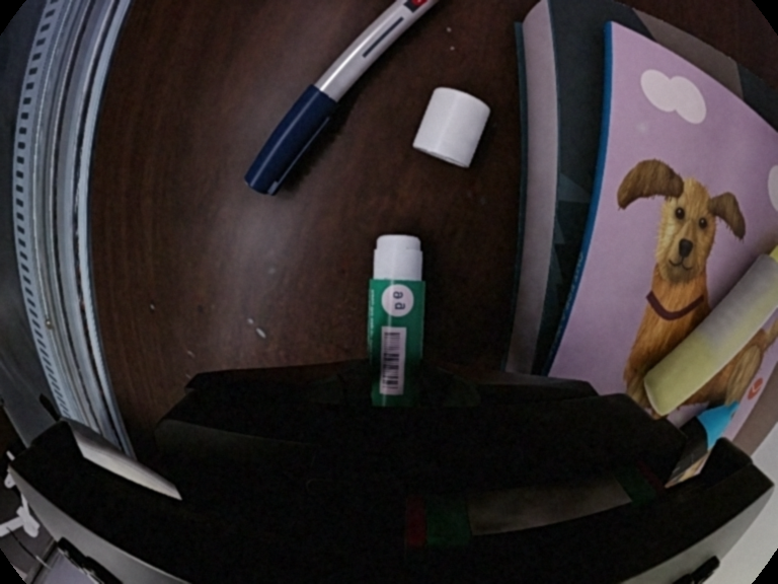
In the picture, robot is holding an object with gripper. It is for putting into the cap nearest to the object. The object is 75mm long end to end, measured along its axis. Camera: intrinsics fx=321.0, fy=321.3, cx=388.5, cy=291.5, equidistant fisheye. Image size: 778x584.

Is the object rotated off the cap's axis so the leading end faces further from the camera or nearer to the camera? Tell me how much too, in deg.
further, 21 degrees
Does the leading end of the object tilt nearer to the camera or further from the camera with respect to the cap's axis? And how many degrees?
further, 21 degrees
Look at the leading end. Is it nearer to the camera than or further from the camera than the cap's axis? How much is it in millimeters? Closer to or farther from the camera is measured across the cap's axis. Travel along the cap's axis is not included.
Can't tell exactly from this view: probably between 12 mm nearer and 13 mm further. I'd look again from closer, or from another side.
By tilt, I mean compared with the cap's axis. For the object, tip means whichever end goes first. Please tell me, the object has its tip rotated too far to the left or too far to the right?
Too far to the left.
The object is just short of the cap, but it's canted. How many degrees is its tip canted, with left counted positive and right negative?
+19°
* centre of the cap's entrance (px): [440, 156]
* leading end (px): [398, 238]
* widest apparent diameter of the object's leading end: 43 px
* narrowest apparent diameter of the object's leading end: 6 px
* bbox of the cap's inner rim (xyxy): [416, 147, 464, 166]
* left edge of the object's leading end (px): [377, 237]
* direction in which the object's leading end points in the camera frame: [0.04, -1.00, -0.03]
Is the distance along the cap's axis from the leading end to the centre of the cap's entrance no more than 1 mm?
no
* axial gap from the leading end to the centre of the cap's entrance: 31 mm
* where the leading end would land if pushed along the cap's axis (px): [431, 153]
